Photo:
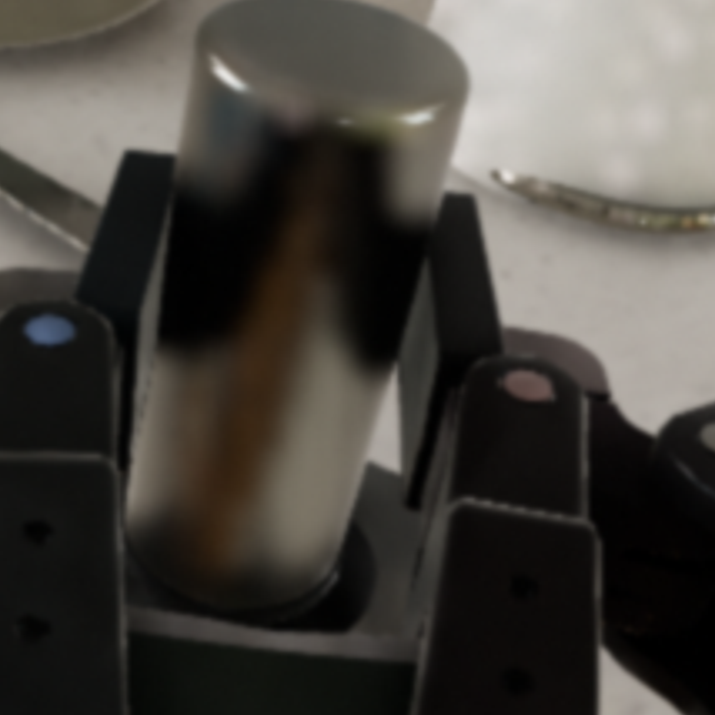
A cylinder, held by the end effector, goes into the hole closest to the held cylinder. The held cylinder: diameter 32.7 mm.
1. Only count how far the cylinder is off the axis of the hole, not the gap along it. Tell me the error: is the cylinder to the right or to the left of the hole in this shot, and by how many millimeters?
To the left, 5.8 millimeters
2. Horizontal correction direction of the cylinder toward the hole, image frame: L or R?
R
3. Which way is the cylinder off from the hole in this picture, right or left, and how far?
Left, 5.8 mm
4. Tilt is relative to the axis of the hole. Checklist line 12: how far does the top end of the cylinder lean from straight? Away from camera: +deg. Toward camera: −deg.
4°
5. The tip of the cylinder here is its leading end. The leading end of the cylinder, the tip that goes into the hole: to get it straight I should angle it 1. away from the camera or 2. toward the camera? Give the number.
1
